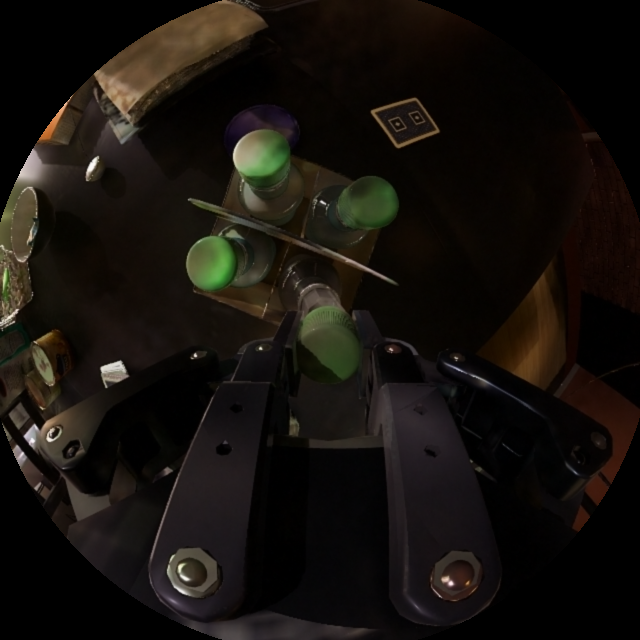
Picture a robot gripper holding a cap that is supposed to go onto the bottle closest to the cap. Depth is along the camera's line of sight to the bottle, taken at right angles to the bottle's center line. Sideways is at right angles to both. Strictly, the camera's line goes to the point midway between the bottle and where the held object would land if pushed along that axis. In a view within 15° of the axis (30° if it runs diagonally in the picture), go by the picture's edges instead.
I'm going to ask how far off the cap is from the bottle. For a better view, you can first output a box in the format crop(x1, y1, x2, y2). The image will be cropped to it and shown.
crop(260, 270, 380, 390)
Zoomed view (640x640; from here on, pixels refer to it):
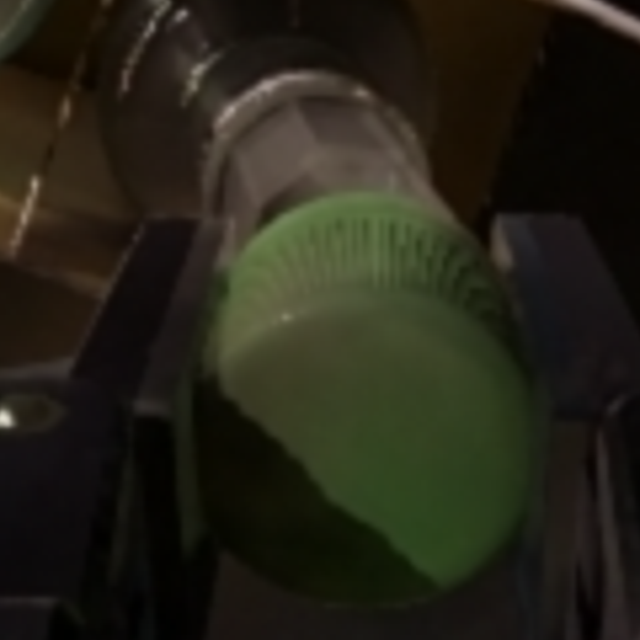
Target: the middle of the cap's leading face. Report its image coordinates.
(365, 333)
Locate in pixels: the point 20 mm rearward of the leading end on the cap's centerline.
(365, 447)
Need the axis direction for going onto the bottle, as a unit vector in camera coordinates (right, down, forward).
[-0.14, -0.33, 0.94]
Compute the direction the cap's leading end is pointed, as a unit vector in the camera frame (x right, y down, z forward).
[0.03, -0.34, 0.94]
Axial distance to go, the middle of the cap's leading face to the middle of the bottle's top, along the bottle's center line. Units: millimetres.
9 mm
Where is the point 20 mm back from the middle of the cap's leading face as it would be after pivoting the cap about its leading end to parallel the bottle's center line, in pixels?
(415, 442)
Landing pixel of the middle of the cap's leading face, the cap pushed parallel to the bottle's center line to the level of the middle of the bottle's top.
(348, 297)
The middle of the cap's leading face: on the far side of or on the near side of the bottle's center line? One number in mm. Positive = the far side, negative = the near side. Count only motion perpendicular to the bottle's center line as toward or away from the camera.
4
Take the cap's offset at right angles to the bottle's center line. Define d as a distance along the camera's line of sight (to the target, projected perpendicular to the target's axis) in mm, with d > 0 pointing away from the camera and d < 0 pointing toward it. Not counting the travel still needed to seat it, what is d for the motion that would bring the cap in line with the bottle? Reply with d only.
-4
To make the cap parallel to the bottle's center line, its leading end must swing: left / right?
left
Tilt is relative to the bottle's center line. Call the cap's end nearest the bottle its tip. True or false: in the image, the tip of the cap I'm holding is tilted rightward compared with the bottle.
True
